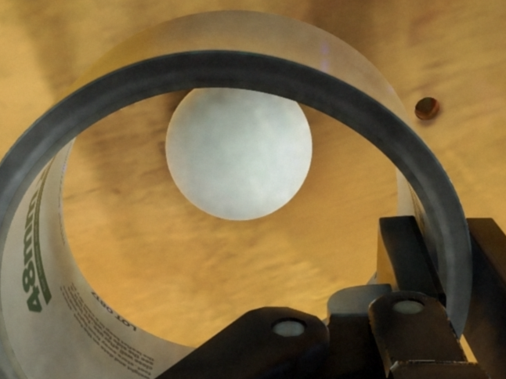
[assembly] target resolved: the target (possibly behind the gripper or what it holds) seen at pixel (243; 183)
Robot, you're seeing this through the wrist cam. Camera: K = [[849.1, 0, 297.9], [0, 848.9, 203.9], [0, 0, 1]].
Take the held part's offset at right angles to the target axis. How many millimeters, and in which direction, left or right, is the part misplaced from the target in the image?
4.2 mm, left
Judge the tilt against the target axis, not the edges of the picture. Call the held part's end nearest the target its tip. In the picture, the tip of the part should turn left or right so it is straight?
left
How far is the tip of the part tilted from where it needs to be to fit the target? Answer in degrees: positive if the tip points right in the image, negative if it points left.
+5°
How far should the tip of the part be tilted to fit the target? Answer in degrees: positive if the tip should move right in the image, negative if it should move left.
-5°
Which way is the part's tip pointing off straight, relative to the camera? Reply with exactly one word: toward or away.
away
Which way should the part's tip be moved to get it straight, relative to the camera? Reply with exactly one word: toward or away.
toward
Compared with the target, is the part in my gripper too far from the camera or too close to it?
It's too close to the camera.
